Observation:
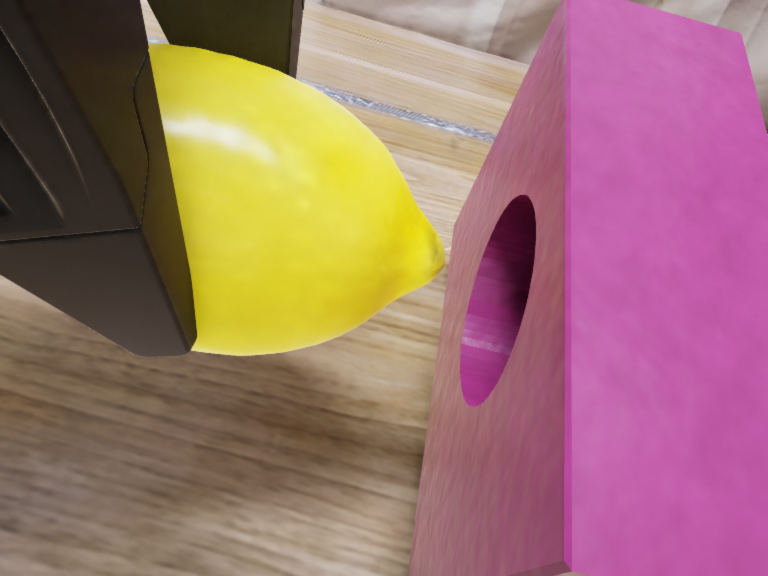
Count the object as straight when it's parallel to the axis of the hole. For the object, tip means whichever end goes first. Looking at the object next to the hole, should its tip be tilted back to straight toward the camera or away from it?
Its tip should be tilted back away from the camera.
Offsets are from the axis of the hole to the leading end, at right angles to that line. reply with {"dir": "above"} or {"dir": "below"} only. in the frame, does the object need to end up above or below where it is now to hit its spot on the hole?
{"dir": "below"}
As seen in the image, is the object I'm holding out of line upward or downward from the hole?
upward
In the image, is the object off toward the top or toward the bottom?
Top
